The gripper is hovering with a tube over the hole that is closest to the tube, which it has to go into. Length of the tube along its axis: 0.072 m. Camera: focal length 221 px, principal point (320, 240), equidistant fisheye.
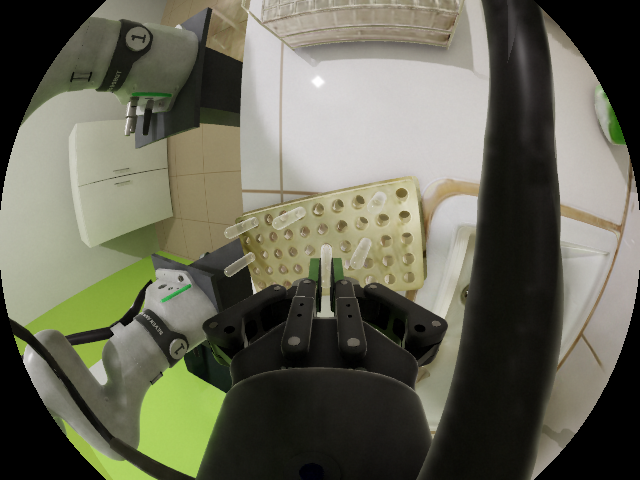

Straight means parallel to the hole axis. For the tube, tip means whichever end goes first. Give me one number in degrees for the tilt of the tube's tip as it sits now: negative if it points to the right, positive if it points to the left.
+18.0°
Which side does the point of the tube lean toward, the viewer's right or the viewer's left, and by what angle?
The viewer's left, 18.0°
